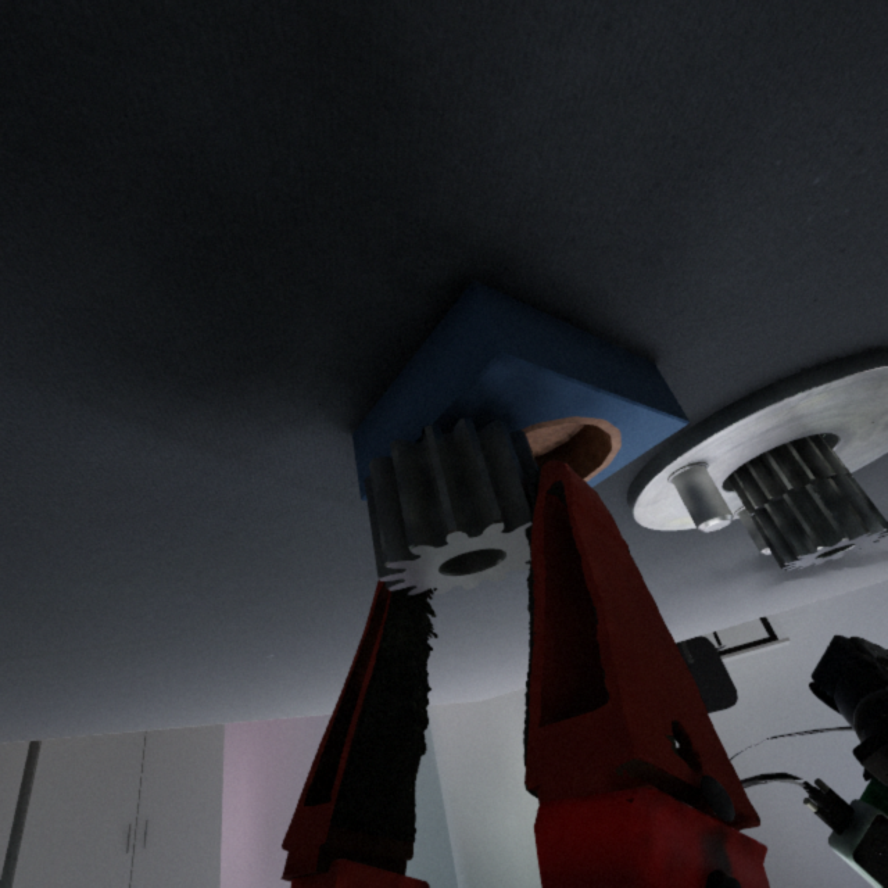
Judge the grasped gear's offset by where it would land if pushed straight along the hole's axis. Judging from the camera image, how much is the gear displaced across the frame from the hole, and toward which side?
24 mm toward the left
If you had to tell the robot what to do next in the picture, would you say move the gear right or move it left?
I'd say move it right.
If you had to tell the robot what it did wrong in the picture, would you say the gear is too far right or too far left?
I'd say it's too far left.
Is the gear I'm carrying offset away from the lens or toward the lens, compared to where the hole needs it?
It's offset toward the lens.
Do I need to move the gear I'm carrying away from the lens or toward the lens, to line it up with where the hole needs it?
I need to move it away from the lens.
